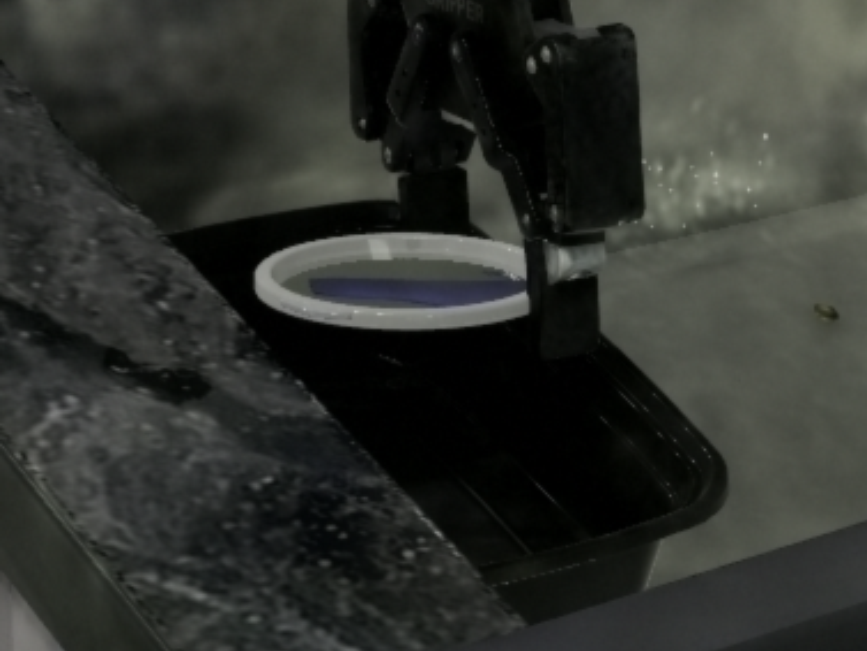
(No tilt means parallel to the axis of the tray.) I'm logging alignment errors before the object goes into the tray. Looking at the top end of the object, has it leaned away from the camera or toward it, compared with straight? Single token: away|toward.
away
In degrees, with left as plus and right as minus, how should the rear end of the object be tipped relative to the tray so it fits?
-2°
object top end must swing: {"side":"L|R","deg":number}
{"side":"R","deg":2}
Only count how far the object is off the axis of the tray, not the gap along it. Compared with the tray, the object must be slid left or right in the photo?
Left
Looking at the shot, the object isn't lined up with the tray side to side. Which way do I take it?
Left
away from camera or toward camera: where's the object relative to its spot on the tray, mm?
away from camera, 10.7 mm
